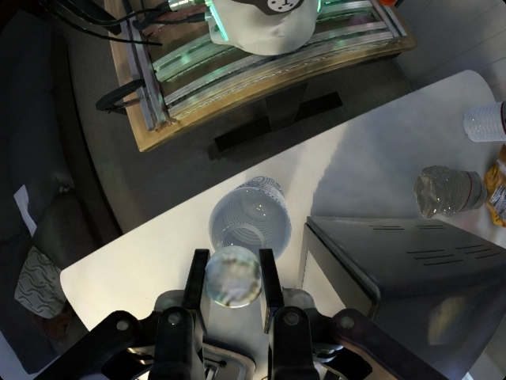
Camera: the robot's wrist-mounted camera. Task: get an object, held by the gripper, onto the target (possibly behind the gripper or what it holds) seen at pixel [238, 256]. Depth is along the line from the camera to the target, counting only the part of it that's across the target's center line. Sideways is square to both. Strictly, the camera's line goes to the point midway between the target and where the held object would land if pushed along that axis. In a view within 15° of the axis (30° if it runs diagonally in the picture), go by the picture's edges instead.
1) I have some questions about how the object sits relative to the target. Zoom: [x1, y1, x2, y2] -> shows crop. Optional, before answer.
[190, 220, 300, 330]
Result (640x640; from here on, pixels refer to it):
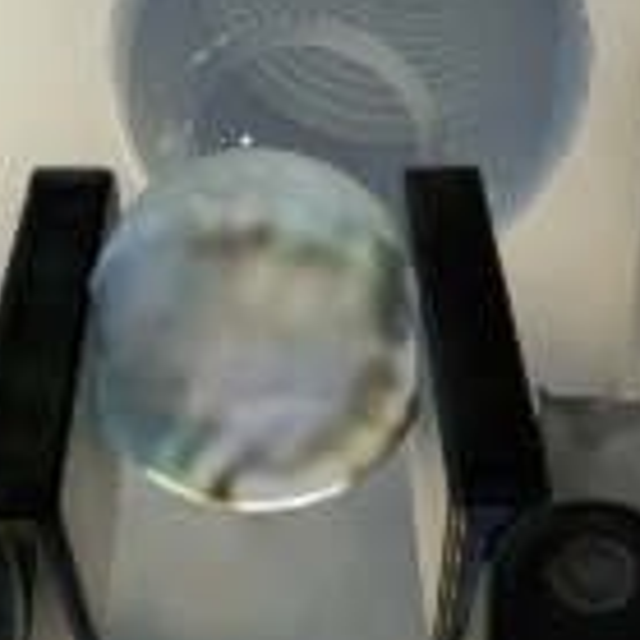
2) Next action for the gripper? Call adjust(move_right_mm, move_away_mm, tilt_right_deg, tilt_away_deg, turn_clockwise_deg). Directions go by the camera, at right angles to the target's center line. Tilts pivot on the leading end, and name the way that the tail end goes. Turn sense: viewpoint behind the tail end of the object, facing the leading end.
adjust(-0.9, -2.1, -6, 12, 0)
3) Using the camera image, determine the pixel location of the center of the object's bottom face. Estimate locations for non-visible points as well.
(256, 300)
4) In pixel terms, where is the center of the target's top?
(281, 211)
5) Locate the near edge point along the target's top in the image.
(325, 100)
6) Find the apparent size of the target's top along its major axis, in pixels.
255 px
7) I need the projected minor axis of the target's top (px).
223 px
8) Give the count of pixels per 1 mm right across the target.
10.7
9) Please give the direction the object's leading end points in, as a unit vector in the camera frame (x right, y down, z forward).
[-0.07, 0.02, 1.00]
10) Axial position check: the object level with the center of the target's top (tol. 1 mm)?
no
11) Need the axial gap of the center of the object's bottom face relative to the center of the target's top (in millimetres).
13 mm
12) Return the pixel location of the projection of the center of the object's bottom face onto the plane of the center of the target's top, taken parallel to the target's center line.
(283, 233)
